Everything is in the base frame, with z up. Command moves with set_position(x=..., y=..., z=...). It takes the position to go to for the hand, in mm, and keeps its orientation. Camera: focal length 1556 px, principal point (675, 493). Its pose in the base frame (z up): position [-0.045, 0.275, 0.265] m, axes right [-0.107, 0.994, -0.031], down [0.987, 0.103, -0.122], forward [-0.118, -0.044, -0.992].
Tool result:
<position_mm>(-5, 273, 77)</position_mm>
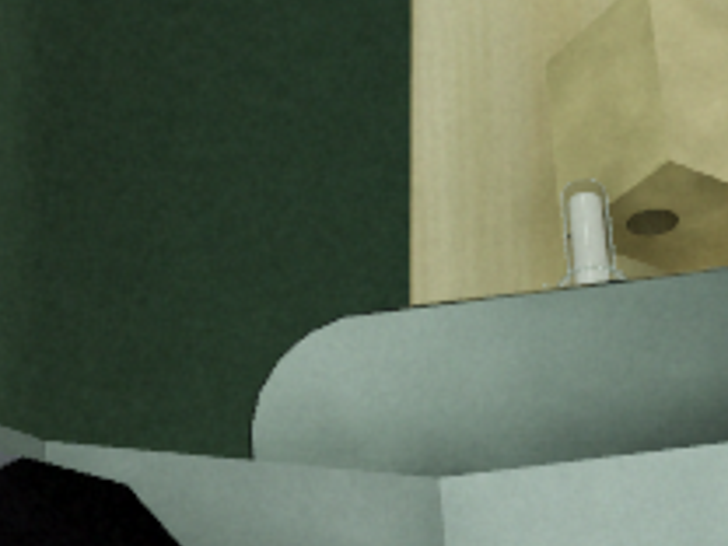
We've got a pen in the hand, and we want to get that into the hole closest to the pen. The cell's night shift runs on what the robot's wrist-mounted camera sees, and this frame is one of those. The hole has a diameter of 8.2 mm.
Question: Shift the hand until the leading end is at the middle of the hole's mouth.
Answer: set_position(x=-5, y=283, z=65)
